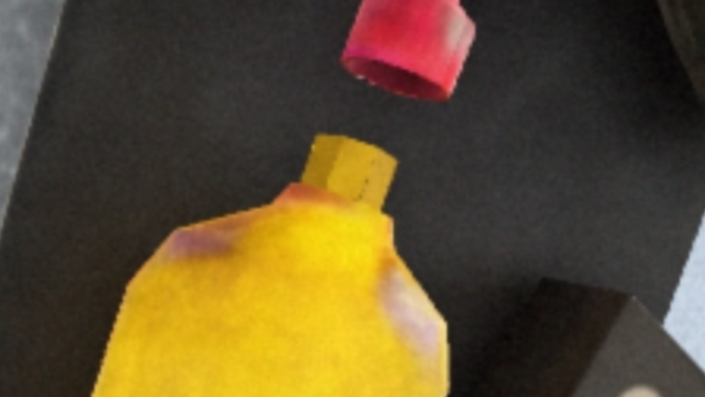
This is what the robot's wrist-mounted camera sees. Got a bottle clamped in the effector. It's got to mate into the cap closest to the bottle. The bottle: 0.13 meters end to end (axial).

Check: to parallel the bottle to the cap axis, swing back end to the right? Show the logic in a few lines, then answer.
Leading end at [355, 151]
30 mm back along its center line: [297, 315]
If it were straight, that would be at [289, 310]
The difference has a component of 8.8 px to the right
At about 5.68 px/mm, that's 8.8 / 5.68 = 1.5 mm
Its back end leans asin(1.5 / 30) = 3° that way, so its leading end points to the left
Answer: No
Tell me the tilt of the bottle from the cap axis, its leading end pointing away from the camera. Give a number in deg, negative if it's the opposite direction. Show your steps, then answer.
If it were straight, the bottle would be seen about 83° from end-on
It's seen about 76° from end-on
Its back end leans 83 - 76 = 7° nearer to the camera, so its leading end points further from the camera
Answer: 7
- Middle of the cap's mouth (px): [394, 78]
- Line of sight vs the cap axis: 77 degrees
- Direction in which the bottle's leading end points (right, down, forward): [0.33, -0.94, -0.03]
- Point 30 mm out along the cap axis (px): [327, 241]
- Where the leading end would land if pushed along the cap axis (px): [387, 72]
